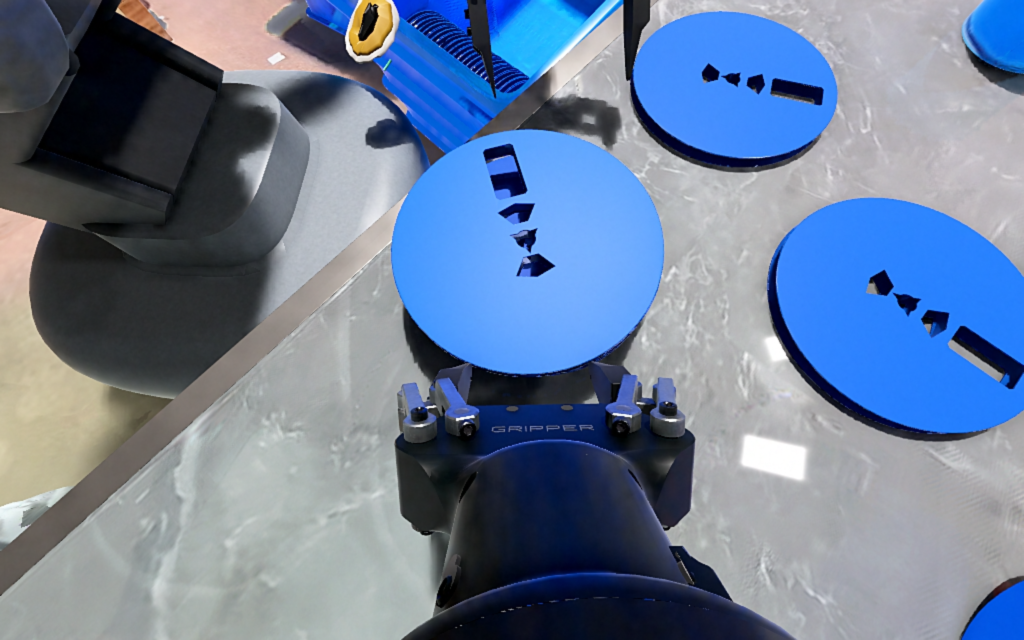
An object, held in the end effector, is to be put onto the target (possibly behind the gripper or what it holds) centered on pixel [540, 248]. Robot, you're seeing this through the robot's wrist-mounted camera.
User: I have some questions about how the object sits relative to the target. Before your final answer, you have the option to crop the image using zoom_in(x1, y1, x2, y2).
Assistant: zoom_in(170, 0, 730, 560)
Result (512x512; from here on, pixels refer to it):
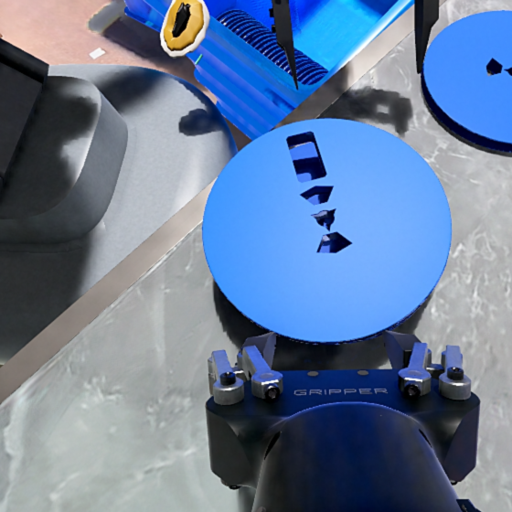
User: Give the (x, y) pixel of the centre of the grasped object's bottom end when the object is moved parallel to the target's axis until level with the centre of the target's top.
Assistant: x=325, y=238
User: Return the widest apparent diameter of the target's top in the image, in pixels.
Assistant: 221 px
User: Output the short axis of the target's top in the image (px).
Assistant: 195 px
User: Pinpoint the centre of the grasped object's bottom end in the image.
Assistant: x=325, y=226
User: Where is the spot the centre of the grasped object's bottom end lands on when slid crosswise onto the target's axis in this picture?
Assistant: x=339, y=213
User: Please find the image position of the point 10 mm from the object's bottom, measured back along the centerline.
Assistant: x=325, y=219
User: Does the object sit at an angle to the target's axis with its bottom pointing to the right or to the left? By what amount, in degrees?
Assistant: 0°
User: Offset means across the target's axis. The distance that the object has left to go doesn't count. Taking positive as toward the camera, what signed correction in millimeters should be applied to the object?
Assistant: -10.9 mm
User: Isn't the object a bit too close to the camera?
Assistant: Yes
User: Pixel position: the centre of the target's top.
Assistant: x=338, y=226
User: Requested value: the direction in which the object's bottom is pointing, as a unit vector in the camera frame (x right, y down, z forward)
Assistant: [0.04, 0.29, 0.95]
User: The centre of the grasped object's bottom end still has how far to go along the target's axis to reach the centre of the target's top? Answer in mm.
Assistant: 19.8 mm
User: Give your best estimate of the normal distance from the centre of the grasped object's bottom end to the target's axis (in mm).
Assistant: 15.1 mm
